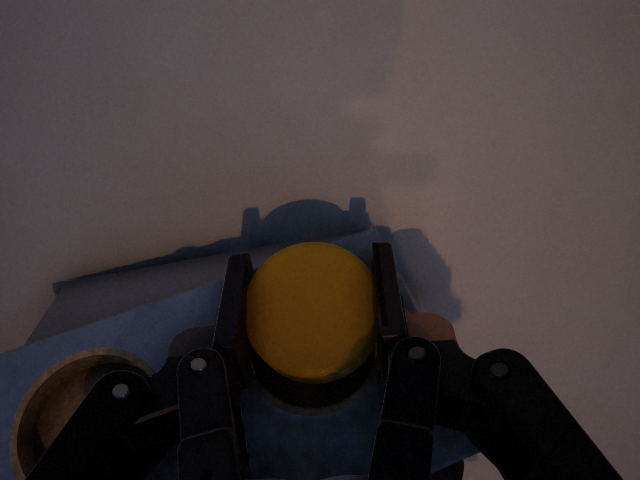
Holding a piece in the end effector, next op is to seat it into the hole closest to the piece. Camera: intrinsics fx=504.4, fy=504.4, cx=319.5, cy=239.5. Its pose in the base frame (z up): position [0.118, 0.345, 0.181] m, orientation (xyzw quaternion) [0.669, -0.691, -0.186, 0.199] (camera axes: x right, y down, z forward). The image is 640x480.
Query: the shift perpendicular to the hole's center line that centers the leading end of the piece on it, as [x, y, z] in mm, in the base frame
[-3.0, 1.4, 5.2]
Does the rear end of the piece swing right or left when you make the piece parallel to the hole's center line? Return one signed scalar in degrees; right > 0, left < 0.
+4
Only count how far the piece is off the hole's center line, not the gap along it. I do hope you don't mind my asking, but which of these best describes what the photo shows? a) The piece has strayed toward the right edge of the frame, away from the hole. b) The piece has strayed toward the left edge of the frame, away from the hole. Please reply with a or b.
a
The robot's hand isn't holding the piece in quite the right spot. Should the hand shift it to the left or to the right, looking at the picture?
It should shift it to the left.
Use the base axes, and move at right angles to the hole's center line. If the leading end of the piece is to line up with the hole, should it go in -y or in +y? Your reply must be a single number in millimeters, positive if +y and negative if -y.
+1.4
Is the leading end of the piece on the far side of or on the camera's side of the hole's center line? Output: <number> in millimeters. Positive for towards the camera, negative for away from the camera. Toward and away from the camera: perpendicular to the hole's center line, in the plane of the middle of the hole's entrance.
-5.9
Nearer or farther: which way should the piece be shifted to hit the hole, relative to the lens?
Nearer
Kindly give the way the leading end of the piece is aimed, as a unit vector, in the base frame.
[-0.81, -0.07, -0.58]
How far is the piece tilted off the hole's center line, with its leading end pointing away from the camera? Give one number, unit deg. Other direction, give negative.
+5
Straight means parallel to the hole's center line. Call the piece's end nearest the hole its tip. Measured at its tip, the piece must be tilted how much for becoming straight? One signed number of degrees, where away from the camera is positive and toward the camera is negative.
-5°
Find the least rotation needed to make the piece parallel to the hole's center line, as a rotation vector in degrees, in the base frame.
[2, 5, -4]
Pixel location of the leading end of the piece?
x=315, y=318
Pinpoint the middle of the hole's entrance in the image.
x=312, y=340
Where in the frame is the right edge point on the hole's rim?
x=377, y=336
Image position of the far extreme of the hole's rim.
x=309, y=281
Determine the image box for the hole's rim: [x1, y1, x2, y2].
[247, 281, 377, 407]
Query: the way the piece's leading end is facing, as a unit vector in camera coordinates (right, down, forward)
[0.08, 0.39, 0.92]
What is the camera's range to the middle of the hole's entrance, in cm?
17.0 cm
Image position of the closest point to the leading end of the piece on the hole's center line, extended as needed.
x=312, y=336
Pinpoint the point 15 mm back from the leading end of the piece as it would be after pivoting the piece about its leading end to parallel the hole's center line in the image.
x=315, y=301
